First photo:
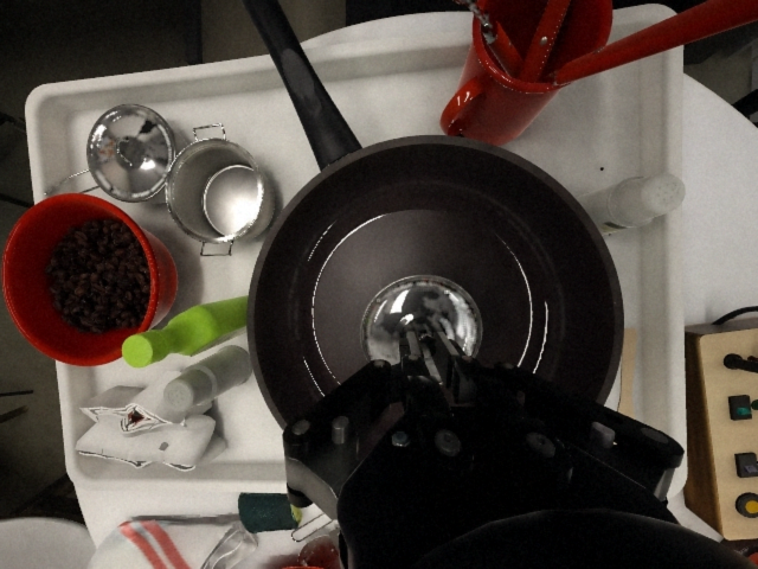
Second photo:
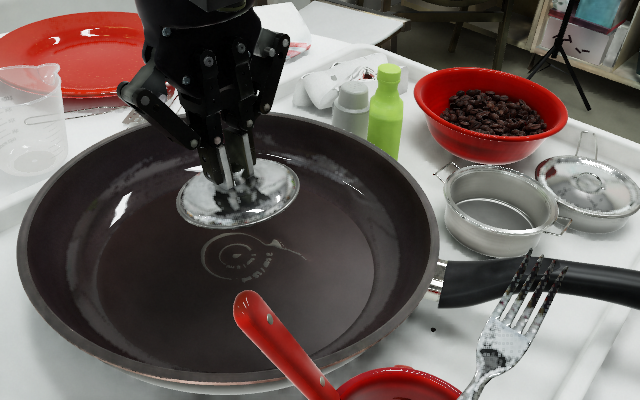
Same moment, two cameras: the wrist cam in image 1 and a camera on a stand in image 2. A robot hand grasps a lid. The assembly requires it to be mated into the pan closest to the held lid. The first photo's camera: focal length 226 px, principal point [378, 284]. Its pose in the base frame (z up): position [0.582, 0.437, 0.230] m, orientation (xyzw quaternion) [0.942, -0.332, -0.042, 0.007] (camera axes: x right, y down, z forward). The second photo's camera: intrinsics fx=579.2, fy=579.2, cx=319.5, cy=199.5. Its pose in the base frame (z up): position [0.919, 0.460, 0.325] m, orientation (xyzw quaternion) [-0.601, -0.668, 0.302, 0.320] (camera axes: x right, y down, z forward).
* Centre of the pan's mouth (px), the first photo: [422, 325]
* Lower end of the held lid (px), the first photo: [420, 333]
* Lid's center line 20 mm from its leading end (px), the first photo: [425, 345]
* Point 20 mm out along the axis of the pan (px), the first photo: [425, 331]
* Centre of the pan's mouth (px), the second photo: [238, 209]
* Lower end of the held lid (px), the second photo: [238, 192]
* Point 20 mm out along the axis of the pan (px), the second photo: [238, 189]
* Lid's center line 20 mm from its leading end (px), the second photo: [233, 170]
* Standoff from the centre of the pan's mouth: 12.9 mm
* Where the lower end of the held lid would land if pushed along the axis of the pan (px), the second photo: [238, 205]
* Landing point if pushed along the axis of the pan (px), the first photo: [418, 329]
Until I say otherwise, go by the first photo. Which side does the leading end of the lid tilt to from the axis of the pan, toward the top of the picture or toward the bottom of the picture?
Up
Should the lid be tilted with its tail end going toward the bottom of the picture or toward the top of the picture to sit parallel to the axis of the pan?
Up
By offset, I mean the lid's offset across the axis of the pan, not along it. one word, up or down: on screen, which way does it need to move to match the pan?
up
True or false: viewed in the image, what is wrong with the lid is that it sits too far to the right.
False
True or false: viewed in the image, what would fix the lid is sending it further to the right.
True
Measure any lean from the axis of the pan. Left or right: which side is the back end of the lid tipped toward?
Right
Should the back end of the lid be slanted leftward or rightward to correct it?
It should be slanted leftward.
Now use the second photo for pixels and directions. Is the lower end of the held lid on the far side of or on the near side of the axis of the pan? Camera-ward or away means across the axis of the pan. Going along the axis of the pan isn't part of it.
Far side
